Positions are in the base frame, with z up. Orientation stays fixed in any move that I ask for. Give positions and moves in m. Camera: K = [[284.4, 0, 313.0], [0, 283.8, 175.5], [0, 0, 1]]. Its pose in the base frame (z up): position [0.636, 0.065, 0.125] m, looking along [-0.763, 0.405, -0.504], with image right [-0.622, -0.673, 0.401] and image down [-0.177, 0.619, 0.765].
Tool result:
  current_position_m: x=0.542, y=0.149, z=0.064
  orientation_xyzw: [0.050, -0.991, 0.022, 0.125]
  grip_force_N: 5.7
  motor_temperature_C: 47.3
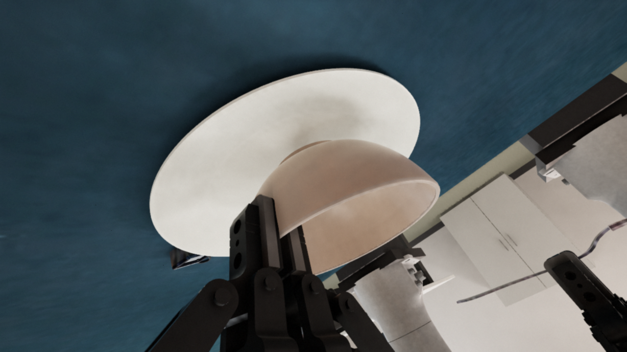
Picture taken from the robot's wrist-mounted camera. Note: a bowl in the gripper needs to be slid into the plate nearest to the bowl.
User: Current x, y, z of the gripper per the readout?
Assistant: x=0.542, y=0.149, z=0.064
